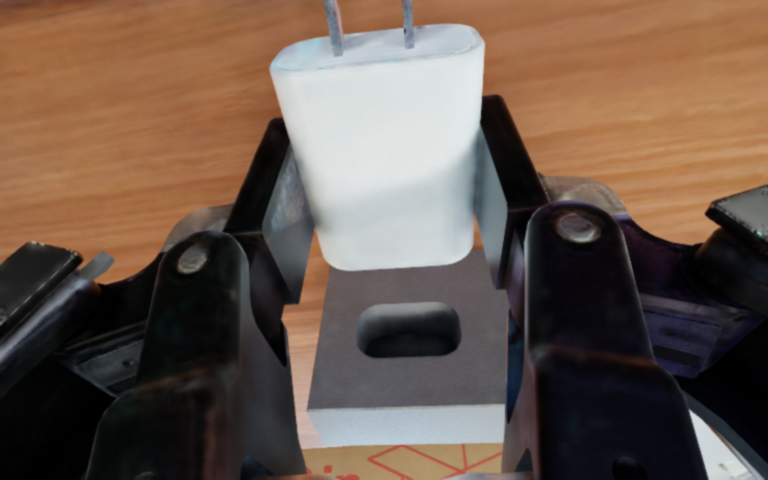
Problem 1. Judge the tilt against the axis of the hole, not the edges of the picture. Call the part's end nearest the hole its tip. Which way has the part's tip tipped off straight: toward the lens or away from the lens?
Toward the lens, by 2°.

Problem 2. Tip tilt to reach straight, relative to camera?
2° away from the camera.

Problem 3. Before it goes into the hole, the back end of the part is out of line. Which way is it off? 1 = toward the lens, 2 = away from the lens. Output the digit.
2

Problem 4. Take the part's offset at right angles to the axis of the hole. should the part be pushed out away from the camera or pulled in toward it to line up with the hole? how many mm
pushed out away from the camera, 11 mm

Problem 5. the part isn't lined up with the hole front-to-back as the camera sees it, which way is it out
forward, toward the camera
